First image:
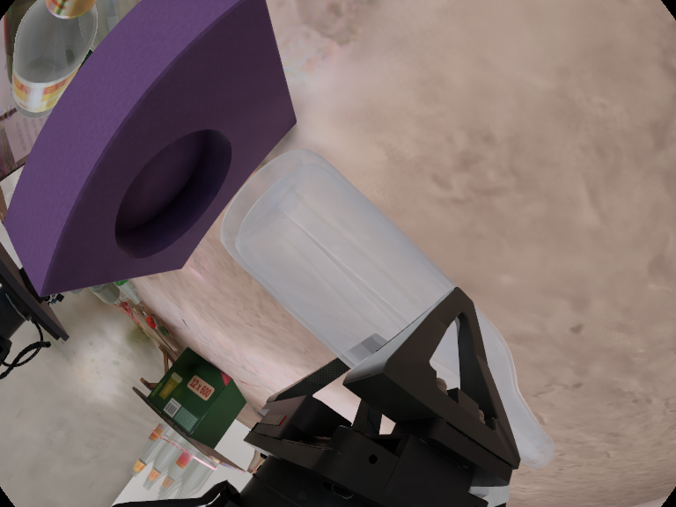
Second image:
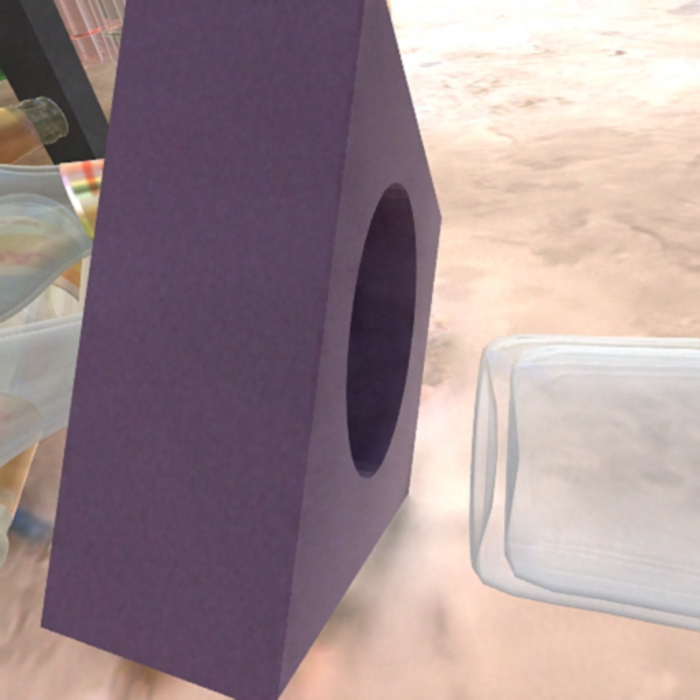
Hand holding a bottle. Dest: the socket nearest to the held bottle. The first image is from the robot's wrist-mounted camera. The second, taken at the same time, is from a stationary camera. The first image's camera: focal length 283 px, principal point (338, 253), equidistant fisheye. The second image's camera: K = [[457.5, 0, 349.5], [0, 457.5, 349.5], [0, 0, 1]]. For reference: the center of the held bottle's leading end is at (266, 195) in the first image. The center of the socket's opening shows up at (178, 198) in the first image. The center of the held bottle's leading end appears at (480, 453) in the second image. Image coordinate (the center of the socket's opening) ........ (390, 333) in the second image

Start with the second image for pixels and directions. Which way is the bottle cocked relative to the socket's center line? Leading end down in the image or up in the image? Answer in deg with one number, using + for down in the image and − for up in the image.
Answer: +4
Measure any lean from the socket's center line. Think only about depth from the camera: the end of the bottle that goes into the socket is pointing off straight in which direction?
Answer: Away from the camera
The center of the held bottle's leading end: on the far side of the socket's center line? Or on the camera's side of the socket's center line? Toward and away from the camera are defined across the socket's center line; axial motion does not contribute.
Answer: Far side
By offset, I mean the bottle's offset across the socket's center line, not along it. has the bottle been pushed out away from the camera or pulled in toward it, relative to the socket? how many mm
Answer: pushed out away from the camera, 28.3 mm
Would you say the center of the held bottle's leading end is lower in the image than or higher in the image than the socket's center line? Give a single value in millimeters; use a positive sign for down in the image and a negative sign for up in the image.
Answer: +29.2
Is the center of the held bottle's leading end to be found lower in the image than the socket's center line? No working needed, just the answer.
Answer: Yes
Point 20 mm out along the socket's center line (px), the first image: (205, 223)
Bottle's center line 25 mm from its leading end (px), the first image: (298, 226)
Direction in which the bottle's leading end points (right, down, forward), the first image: [-0.72, -0.69, 0.02]
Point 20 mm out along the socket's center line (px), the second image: (470, 341)
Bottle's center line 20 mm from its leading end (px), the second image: (554, 461)
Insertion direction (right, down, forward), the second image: [-0.95, -0.11, 0.28]
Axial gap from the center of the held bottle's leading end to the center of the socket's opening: 25.8 mm
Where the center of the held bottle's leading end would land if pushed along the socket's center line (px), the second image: (395, 438)
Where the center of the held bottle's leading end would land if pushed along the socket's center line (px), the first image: (233, 168)
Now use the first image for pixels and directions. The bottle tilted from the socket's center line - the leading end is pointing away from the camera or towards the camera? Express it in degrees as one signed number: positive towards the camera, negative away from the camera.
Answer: -4
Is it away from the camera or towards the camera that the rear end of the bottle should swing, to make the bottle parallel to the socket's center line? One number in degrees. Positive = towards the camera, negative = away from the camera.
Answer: -4
